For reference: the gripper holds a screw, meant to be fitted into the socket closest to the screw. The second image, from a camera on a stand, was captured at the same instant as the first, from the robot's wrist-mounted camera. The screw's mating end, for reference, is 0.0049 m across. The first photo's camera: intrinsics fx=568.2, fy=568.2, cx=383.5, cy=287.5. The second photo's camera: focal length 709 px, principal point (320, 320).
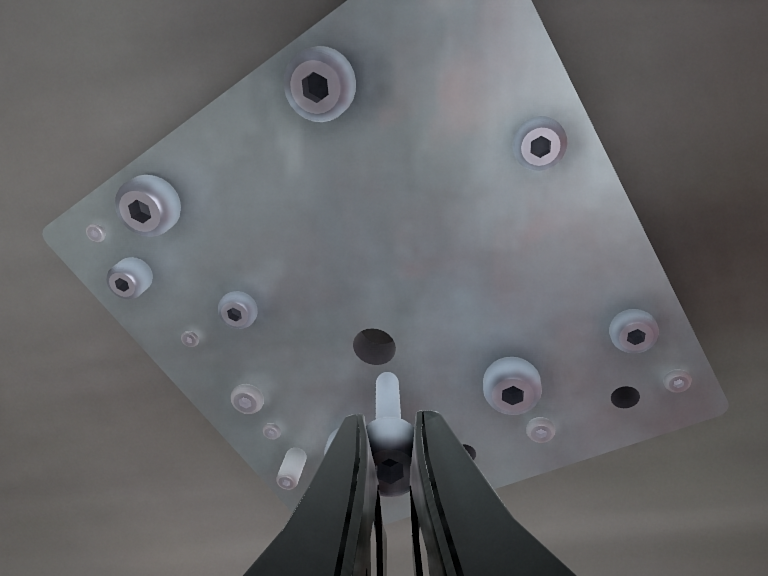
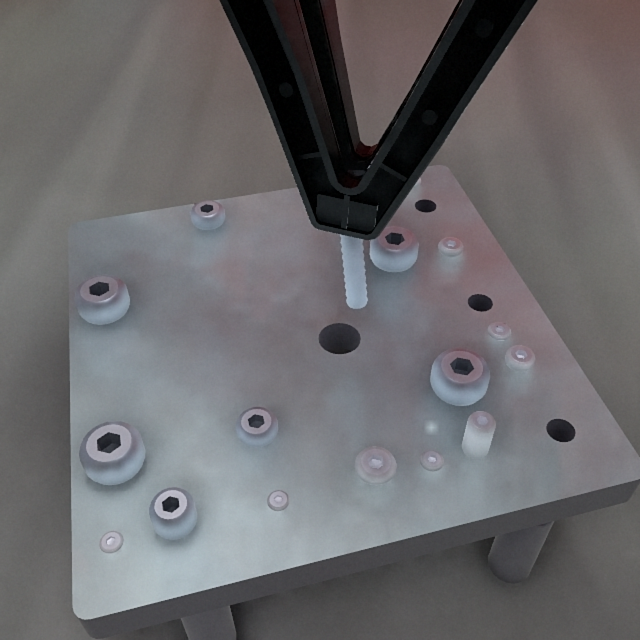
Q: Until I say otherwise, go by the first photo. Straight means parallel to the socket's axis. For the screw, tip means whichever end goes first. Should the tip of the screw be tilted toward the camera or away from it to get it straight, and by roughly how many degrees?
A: Toward the camera, 11°
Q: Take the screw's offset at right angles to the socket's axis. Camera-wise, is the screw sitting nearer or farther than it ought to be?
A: farther
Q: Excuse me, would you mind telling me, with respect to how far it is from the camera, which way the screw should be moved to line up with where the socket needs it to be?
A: Nearer the camera
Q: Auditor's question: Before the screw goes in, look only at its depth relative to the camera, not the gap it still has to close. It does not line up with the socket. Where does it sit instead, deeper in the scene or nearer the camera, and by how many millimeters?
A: Deeper in the scene, 1.9 mm
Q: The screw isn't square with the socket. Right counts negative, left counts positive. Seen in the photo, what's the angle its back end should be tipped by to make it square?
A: 7°
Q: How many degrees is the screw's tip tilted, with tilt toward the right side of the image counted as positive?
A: -7°
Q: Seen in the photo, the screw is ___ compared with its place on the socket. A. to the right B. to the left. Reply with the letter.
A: A
